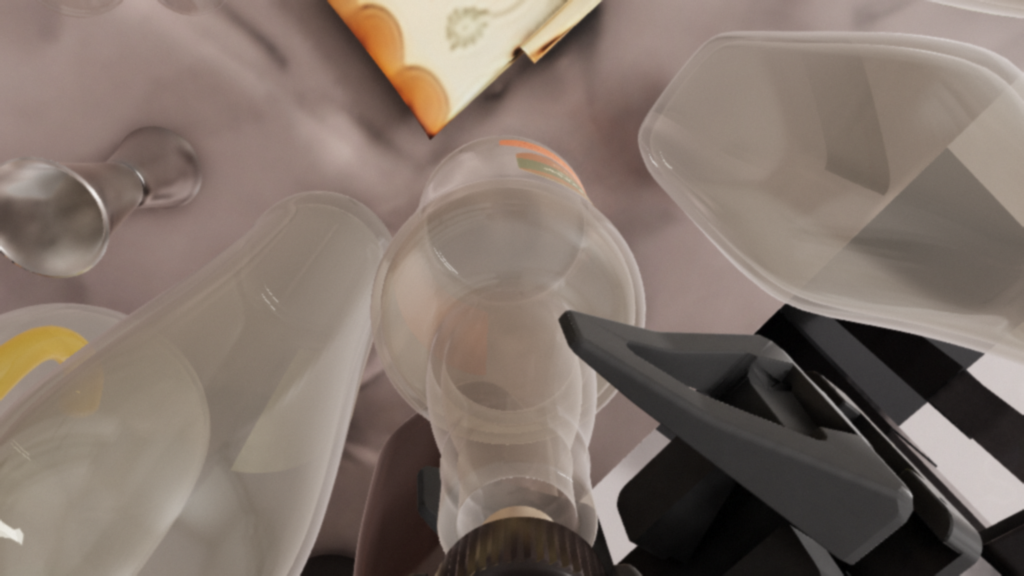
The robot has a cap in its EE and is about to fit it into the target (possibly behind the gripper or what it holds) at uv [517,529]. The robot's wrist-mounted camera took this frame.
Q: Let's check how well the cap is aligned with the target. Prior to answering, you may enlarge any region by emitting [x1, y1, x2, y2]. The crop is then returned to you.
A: [420, 376, 620, 576]
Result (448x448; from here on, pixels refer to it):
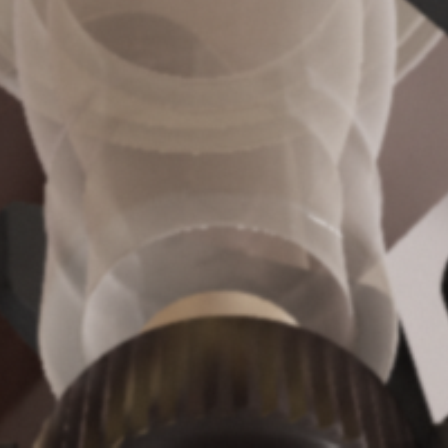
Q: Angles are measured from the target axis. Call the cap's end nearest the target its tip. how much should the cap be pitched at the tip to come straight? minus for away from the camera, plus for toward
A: +10°
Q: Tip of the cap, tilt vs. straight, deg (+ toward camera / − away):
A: -10°
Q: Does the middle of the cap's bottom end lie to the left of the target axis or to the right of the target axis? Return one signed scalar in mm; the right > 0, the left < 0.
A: 0.1
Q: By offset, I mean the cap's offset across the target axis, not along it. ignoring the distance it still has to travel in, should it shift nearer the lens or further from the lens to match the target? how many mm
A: further from the lens, 1.6 mm
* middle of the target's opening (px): (219, 344)
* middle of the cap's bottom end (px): (221, 372)
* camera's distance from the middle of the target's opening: 13.4 cm
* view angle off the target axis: 41°
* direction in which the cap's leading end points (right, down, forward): [-0.01, -0.20, 0.98]
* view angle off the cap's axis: 32°
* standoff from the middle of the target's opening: 5.1 mm
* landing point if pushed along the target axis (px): (219, 328)
